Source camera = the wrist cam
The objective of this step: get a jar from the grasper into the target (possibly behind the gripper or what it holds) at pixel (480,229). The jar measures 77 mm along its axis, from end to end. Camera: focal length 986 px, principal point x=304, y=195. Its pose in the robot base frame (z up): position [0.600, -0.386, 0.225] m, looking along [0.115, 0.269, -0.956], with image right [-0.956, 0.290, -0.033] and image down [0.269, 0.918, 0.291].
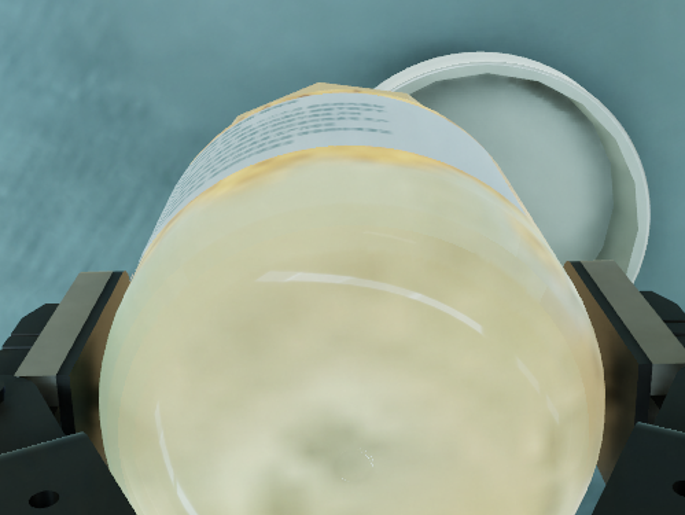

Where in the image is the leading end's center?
x=340, y=241
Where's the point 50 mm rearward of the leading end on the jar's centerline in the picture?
x=347, y=360
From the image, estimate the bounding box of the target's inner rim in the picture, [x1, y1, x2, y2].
[324, 74, 637, 369]
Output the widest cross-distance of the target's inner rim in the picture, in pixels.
314 px
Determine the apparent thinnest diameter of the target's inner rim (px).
290 px
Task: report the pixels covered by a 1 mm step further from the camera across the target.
4.6
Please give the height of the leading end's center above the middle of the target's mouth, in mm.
13 mm
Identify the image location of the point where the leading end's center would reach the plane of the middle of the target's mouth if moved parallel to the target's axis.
x=340, y=220
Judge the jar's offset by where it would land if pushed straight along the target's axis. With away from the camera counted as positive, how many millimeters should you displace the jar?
8 mm
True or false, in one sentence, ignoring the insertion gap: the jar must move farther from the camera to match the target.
True, it must move farther from the camera.
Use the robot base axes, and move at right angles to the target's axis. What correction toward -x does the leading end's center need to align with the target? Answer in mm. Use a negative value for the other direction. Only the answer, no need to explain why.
27
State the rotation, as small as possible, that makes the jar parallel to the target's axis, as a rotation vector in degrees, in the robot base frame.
[1, 1, 0]
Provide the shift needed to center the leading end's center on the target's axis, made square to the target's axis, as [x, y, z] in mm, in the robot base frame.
[-27.2, 9.9, 0.0]
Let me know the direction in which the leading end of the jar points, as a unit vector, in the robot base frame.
[0.01, -0.02, -1.00]
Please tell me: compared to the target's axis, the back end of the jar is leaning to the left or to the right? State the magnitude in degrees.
right, 0.8 degrees
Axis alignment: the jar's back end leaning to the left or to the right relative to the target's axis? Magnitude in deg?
right, 0.8 degrees
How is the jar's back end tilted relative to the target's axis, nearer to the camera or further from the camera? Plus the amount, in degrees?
further, 0.9 degrees
